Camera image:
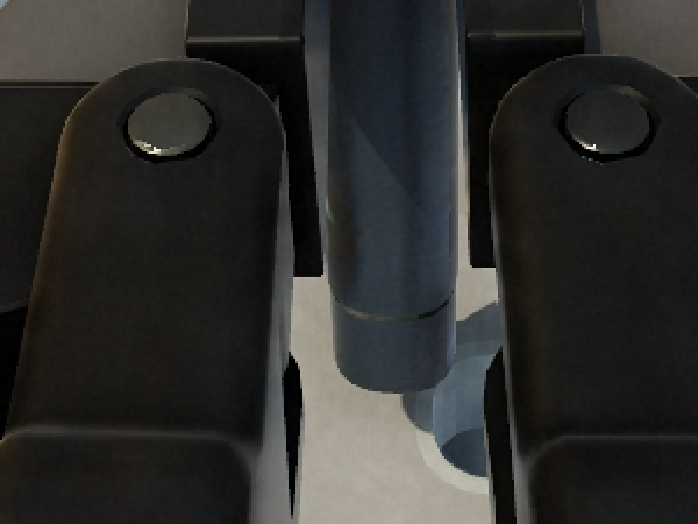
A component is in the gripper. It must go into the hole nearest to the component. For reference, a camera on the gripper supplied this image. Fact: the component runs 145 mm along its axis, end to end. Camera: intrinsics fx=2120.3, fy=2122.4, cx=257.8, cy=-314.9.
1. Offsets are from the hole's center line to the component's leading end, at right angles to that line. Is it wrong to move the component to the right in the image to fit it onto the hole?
No
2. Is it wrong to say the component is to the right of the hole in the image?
Yes
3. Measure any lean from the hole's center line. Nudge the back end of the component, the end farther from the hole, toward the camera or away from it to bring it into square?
Toward the camera
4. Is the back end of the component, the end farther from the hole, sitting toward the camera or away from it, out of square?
Away from it
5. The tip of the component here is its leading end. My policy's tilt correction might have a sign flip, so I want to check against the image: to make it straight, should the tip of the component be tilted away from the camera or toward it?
The tip should be tilted away from the camera.
